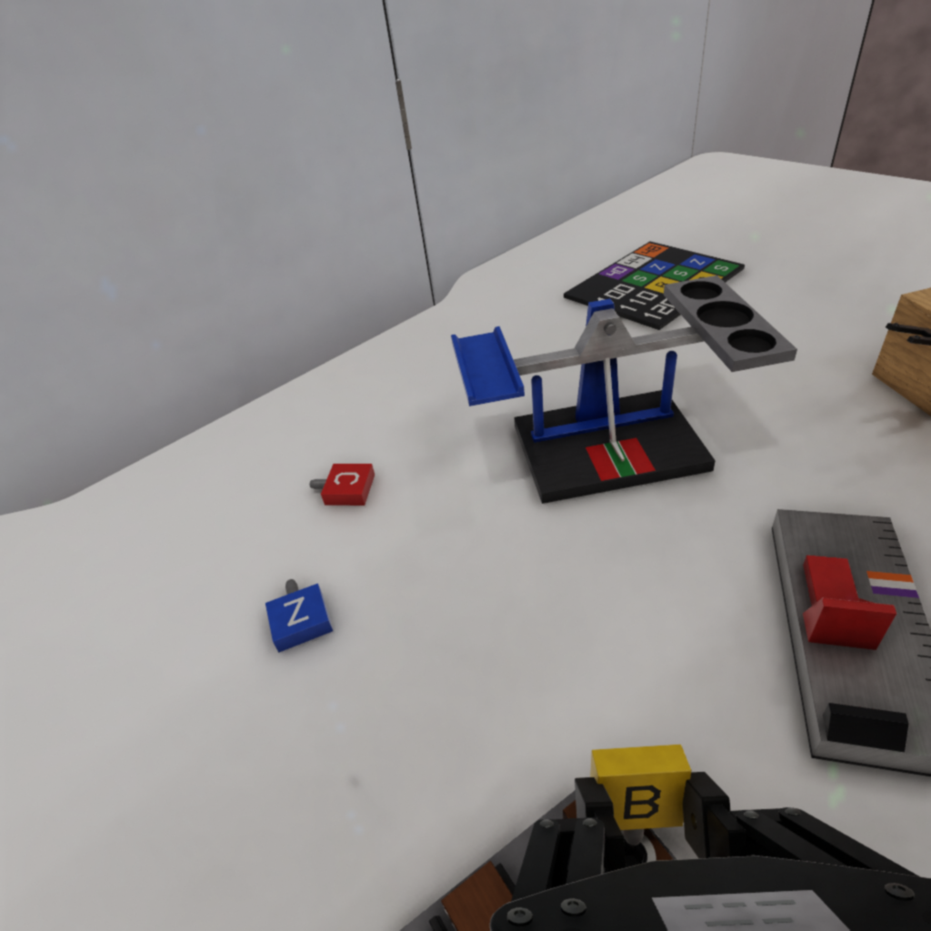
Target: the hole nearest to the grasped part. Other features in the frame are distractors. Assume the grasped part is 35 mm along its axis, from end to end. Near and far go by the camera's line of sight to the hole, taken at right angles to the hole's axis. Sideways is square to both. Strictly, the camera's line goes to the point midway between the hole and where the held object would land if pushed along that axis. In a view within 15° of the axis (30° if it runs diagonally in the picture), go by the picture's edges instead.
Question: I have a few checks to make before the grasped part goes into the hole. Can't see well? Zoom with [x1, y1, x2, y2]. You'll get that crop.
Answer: [560, 760, 710, 910]
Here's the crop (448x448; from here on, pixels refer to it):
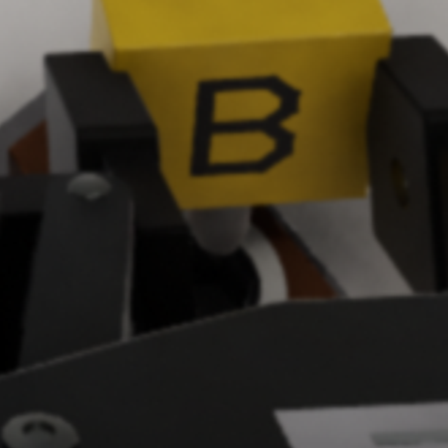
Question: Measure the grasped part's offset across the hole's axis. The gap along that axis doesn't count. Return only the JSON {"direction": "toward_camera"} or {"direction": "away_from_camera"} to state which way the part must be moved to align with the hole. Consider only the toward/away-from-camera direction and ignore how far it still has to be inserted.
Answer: {"direction": "toward_camera"}
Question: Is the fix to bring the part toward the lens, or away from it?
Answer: Toward the lens, 4 mm.
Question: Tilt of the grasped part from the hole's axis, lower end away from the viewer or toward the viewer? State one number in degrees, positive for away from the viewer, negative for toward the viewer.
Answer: -16
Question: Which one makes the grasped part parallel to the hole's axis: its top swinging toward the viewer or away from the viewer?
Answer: toward
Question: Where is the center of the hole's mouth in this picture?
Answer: (215, 281)
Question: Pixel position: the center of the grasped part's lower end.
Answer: (216, 235)
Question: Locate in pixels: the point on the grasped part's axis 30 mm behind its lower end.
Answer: (236, 34)
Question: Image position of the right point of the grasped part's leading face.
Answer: (242, 244)
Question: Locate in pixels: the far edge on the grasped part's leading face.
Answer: (220, 212)
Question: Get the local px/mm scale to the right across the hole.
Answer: 10.6
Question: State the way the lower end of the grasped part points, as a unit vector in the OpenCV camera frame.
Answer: [0.05, 0.90, 0.44]
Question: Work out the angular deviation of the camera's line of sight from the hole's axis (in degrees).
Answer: 18°
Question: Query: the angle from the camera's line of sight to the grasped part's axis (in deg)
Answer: 35°
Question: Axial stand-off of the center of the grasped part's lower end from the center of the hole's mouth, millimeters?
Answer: 2 mm
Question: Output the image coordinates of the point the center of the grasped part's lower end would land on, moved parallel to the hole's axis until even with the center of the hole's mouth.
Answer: (215, 243)
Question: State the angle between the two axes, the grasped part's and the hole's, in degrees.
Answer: 16°
